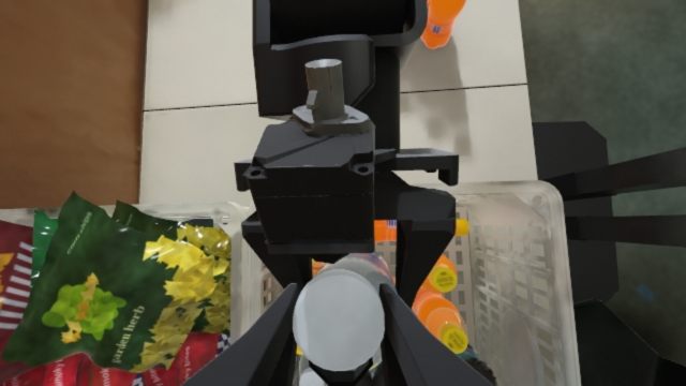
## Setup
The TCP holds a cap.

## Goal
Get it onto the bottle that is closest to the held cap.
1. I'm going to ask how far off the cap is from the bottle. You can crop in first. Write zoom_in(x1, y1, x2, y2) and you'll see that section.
zoom_in(170, 106, 450, 386)
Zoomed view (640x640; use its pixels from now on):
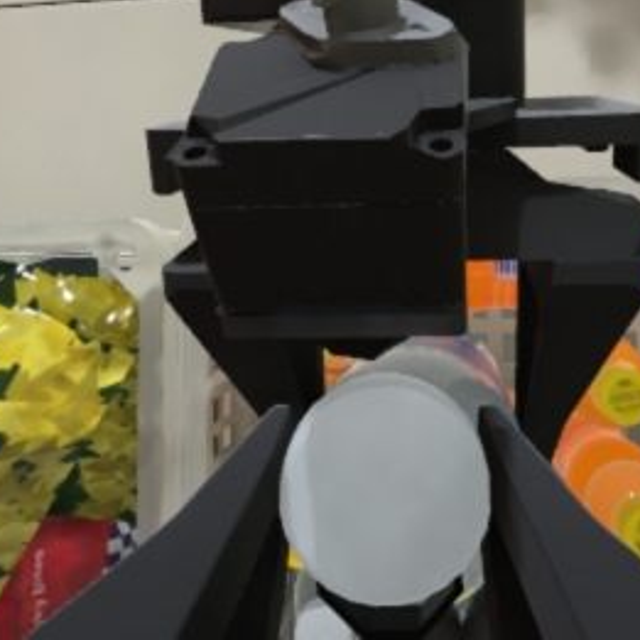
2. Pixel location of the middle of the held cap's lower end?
(385, 469)
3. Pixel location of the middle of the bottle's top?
(387, 561)
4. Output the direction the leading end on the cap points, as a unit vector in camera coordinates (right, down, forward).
[-0.01, 0.09, 1.00]
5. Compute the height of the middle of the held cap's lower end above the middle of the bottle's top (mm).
4 mm
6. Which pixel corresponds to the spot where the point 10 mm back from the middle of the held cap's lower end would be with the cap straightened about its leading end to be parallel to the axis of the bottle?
(378, 491)
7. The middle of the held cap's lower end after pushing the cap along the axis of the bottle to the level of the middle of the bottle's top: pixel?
(388, 462)
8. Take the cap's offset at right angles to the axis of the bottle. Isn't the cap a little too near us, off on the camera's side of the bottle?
Yes
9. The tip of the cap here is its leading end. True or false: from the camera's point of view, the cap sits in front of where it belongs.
True
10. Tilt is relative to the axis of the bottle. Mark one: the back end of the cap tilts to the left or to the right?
right
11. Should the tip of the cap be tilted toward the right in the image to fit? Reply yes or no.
yes
